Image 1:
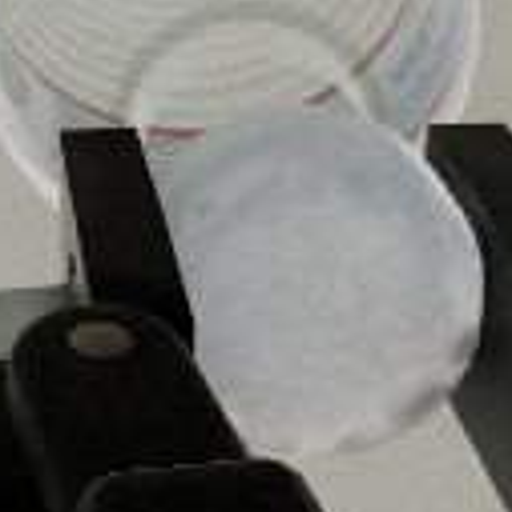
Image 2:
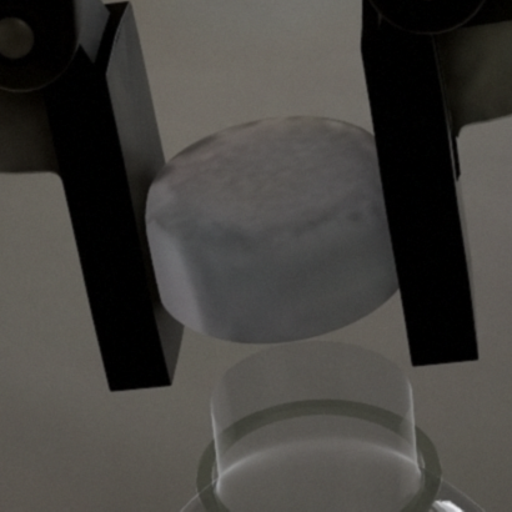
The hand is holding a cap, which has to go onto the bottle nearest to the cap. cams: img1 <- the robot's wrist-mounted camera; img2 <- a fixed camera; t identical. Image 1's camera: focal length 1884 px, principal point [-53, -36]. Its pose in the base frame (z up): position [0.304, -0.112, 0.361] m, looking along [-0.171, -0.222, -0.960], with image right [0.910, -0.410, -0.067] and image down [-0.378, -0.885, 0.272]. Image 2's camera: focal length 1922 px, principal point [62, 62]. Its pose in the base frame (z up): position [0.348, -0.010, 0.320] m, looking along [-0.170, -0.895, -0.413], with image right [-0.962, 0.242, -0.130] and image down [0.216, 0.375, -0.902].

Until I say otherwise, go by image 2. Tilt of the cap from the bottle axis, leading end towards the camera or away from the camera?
Away

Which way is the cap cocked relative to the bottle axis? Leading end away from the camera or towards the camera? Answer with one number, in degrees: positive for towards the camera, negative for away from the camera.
-2.9

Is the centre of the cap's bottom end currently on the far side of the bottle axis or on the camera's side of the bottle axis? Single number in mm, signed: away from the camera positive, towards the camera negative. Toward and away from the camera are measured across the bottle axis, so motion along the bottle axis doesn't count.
+1.7

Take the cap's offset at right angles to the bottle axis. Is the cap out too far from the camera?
Yes

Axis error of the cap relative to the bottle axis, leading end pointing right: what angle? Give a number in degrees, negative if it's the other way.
+5.3
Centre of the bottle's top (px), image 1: [257, 172]
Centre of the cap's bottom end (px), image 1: [291, 259]
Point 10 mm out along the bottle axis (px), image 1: [267, 215]
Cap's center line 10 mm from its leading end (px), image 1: [316, 304]
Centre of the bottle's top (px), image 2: [310, 396]
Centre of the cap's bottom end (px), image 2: [285, 266]
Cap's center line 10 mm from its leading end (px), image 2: [269, 189]
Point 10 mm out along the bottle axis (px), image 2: [303, 320]
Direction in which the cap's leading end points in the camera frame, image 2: [0.22, 0.87, 0.45]
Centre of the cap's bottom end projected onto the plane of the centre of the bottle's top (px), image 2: [297, 388]
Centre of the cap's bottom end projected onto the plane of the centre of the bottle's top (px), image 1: [273, 188]

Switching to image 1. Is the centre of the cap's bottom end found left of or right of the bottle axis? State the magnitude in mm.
Right, 1.1 mm

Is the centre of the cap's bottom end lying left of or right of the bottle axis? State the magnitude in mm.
Right, 1.1 mm
